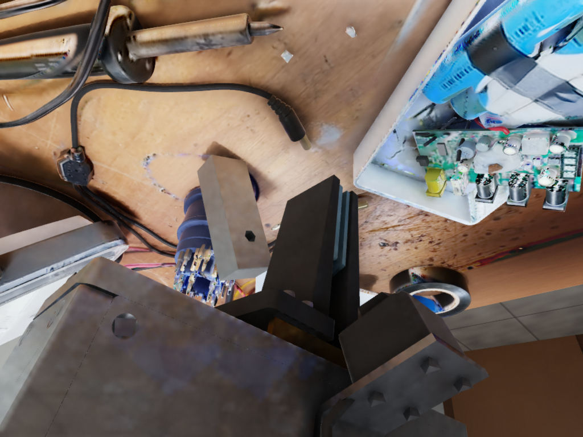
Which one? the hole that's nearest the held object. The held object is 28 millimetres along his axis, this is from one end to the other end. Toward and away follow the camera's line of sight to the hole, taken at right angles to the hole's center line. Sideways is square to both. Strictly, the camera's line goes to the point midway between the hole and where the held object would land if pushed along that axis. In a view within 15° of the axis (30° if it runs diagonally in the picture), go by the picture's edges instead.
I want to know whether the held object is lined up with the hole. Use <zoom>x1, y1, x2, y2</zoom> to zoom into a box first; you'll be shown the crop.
<zoom>210, 180, 310, 280</zoom>
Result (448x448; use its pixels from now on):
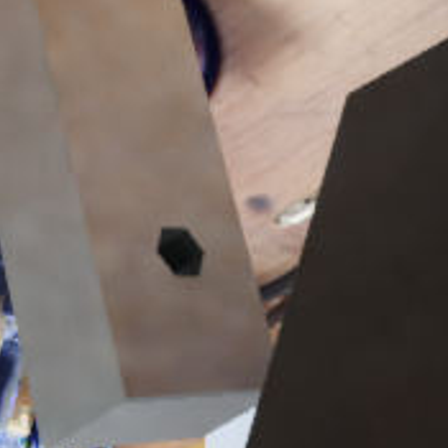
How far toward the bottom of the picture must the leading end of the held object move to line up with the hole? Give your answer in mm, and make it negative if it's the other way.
-3.9
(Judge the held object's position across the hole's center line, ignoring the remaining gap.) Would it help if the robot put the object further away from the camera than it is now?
Yes
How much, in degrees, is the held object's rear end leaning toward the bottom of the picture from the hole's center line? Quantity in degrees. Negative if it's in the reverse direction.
5
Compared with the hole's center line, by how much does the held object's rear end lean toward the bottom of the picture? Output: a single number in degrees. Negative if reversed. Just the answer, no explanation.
5
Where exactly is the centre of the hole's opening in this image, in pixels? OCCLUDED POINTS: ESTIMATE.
[180, 251]
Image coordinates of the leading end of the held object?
[276, 222]
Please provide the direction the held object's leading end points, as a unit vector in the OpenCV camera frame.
[-0.68, 0.35, 0.64]
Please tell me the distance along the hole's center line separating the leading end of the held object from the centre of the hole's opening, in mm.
21.4 mm
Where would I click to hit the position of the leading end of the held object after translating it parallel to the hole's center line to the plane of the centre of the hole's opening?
[177, 291]
